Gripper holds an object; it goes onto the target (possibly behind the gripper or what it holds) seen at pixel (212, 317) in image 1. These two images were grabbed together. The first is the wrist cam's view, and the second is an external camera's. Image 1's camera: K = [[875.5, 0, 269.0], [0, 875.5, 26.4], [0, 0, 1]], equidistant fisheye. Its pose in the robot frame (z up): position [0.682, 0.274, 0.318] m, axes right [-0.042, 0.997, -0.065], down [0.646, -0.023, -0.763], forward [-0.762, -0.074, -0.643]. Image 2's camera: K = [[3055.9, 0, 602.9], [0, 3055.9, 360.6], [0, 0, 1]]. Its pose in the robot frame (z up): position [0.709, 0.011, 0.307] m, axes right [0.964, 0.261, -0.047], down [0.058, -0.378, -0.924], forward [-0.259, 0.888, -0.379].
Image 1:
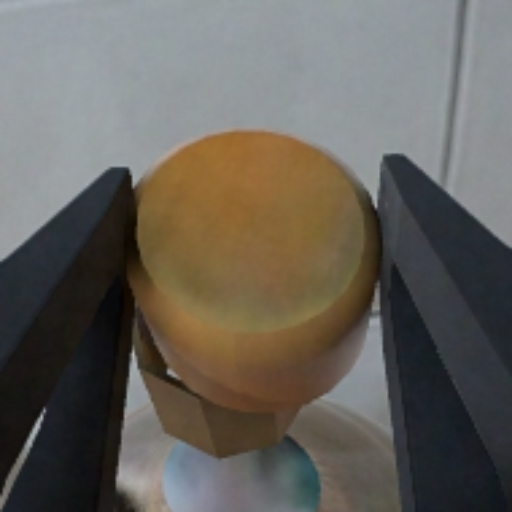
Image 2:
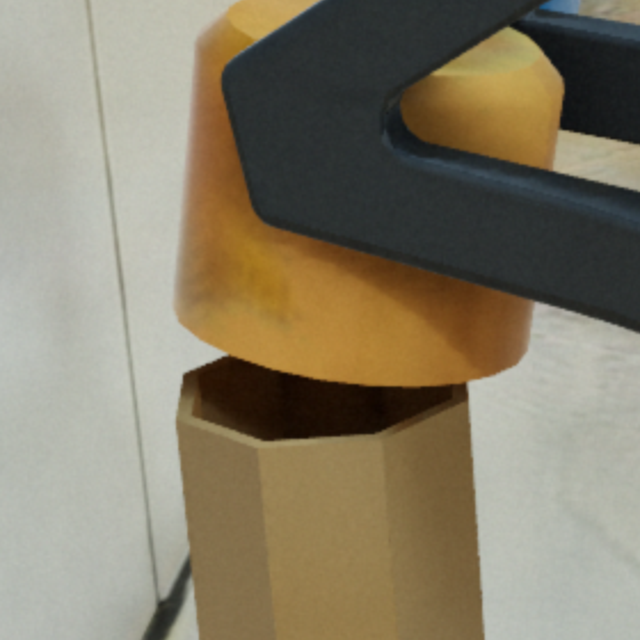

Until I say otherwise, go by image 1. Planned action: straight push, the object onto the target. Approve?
No. Swing the object's back end 3° left and 11° away from the camera, pivoting on its leading end. Move the object 7.3 mm left and 2.0 mm away from the camera. Then push it straight on.
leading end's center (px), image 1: x=259, y=308
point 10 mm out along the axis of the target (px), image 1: x=205, y=283
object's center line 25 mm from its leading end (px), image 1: x=262, y=238
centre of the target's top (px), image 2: x=323, y=386
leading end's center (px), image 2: x=351, y=321
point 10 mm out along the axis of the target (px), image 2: x=314, y=285
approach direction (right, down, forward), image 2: [0.05, 0.92, 0.38]
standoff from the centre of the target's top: 3.4 mm
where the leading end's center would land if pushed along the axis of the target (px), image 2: x=354, y=355
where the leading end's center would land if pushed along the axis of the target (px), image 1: x=260, y=319
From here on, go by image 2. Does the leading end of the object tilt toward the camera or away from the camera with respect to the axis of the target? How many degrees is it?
toward, 2°
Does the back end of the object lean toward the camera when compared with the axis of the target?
no
